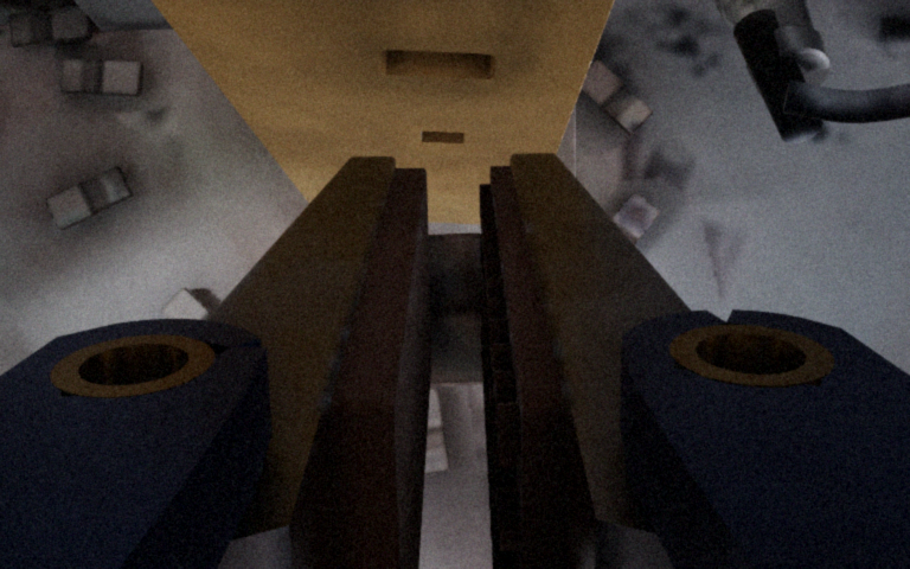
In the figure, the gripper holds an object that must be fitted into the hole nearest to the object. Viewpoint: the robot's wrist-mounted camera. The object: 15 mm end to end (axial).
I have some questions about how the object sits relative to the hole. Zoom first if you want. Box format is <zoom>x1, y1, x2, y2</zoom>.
<zoom>170, 0, 700, 530</zoom>
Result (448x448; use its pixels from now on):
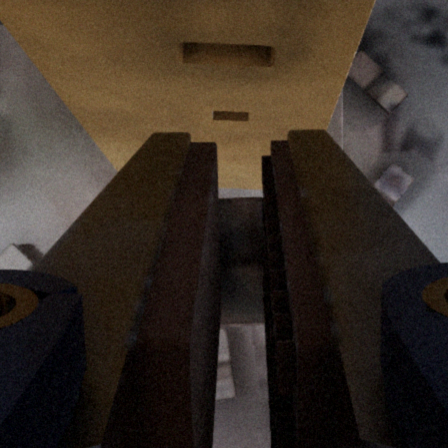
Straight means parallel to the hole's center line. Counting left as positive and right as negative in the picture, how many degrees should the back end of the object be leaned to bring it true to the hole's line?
5°
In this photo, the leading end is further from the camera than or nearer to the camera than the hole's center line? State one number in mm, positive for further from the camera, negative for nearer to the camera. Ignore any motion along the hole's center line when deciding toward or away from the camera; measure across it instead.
2.9
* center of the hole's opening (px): [225, 54]
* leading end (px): [238, 198]
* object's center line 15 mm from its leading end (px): [243, 322]
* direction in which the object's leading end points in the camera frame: [-0.04, -0.99, 0.13]
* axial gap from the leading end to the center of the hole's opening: 17.0 mm
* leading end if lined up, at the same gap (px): [218, 193]
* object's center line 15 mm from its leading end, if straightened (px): [232, 322]
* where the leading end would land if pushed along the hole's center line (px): [244, 63]
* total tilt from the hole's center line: 5 deg
